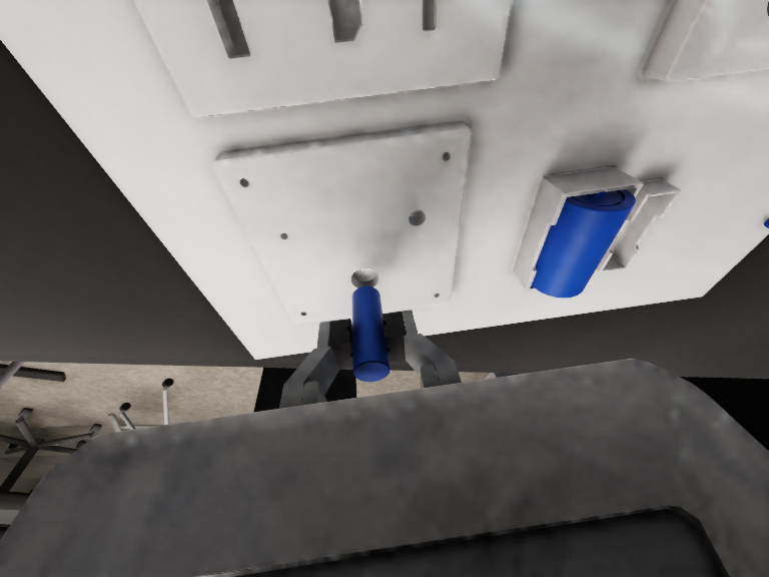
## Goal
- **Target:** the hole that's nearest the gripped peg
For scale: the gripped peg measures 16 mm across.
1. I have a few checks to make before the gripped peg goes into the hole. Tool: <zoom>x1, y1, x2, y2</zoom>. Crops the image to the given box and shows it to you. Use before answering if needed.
<zoom>270, 240, 470, 440</zoom>
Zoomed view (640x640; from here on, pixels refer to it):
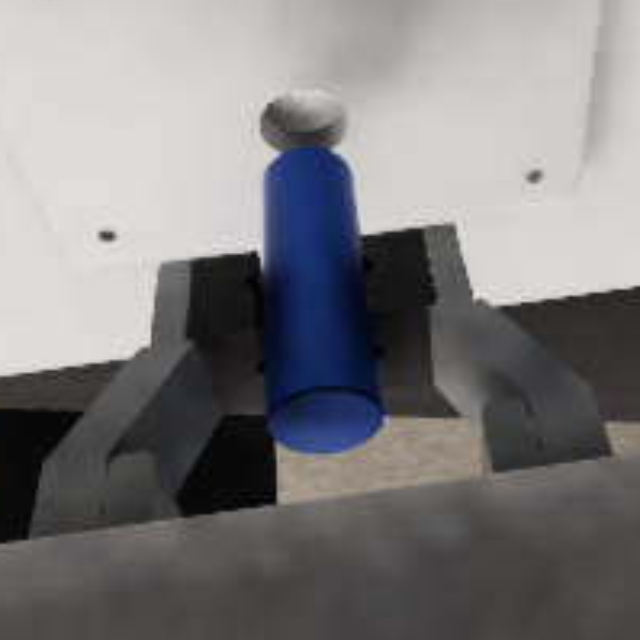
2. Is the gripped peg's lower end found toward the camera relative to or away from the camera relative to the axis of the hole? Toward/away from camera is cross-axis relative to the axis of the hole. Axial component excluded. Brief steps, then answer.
Leading end at (307, 180), hole at (305, 124)
Gap along the axis ≈ 16.6 mm
Pushed straight in, it lands at (302, 116)
Its miss has a component of 8.4 px toward the camera
Scale that way ≈ 3.89 px/mm
Offset = 8.4 / 3.89 = 2.2 mm
Answer: Toward
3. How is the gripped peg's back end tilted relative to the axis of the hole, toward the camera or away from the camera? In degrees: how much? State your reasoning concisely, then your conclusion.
Leading end at (307, 180)
30 mm back along its center line: (317, 313)
If it were straight, that would be at (319, 321)
The difference has a component of 8.0 px toward the camera
At about 3.85 px/mm, that's 8.0 / 3.85 = 2.1 mm
Its back end leans asin(2.1 / 30) = 4° that way, so its leading end points away from the camera
Answer: Toward, 4 degrees
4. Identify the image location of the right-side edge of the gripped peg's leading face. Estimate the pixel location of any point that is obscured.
(353, 176)
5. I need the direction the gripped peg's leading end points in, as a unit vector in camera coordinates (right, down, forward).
[-0.10, -0.65, 0.75]
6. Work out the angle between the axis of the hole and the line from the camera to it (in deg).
43 degrees
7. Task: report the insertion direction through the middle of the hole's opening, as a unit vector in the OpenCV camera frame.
[-0.11, -0.70, 0.71]
